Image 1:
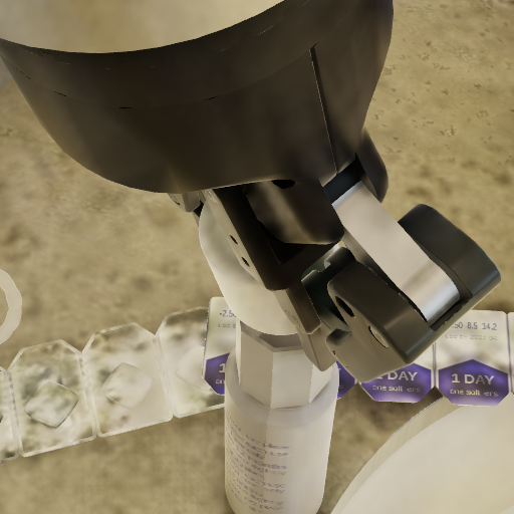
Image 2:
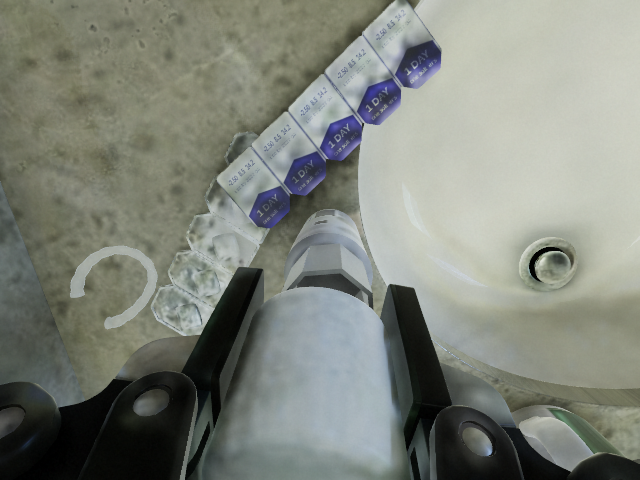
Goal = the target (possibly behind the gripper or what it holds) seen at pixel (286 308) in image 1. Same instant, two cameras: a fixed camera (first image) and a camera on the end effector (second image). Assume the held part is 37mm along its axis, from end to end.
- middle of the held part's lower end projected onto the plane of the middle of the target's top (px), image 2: (320, 315)

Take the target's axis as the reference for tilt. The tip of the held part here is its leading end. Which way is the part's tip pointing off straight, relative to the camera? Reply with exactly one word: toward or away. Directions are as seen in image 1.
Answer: away
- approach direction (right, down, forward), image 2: [0.04, -0.21, 0.98]

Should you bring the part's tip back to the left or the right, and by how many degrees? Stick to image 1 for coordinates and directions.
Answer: The left, 11°

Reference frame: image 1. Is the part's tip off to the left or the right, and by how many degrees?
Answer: The right, 11°
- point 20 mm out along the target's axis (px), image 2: (324, 351)
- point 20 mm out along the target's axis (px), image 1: (289, 268)
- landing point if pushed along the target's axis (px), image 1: (282, 305)
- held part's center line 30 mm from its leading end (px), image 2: (304, 461)
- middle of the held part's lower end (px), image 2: (318, 338)
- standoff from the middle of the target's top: 13.4 mm
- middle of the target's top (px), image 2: (326, 315)
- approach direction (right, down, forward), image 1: [-0.02, 0.58, 0.81]
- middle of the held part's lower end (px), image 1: (283, 279)
